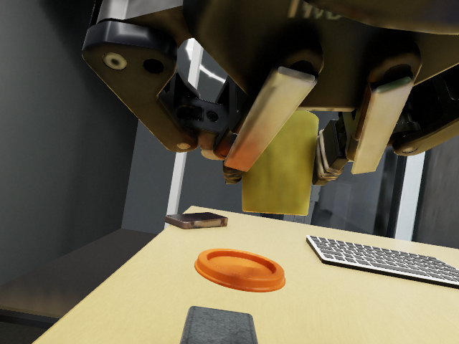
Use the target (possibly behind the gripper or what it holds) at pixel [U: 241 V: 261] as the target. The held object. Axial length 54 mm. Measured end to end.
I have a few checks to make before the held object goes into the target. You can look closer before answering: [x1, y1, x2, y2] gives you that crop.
[140, 104, 380, 344]
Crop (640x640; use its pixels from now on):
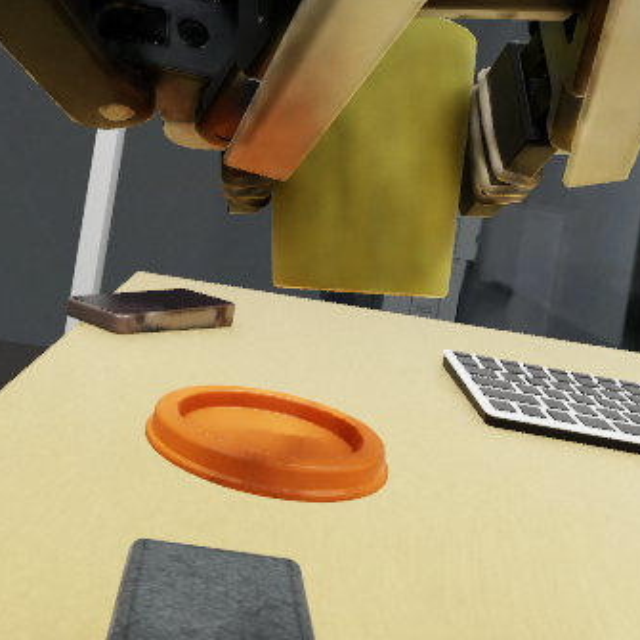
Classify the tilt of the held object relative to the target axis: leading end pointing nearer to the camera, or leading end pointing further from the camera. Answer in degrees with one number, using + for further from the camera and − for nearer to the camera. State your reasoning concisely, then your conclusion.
If it were straight, the held object would be seen about 83° from end-on
It's seen about 91° from end-on
Its top leans 91 - 83 = 8° further from the camera, so its leading end points nearer to the camera
Answer: -8
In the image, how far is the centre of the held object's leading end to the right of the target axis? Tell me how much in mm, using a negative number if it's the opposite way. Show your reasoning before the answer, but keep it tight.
Leading end at (358, 292), target at (270, 421)
Gap along the axis ≈ 30.5 mm
Pushed straight in, it lands at (335, 434)
Its miss has a component of 66.1 px to the right
Scale that way ≈ 4.76 px/mm
Offset = 66.1 / 4.76 = 13.9 mm
Answer: 13.9
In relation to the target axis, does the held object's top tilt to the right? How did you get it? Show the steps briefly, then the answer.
Leading end at (358, 292)
30 mm back along its center line: (364, 152)
If it were straight, that would be at (381, 151)
The difference has a component of 15.6 px to the left
At about 4.75 px/mm, that's 15.6 / 4.75 = 3.3 mm
Its top leans asin(3.3 / 30) = 6° that way, so its leading end points to the right
Answer: No
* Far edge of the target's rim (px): (278, 396)
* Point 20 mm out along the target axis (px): (285, 328)
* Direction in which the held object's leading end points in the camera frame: [-0.07, 0.99, -0.14]
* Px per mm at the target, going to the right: 4.7
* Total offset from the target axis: 13.9 mm
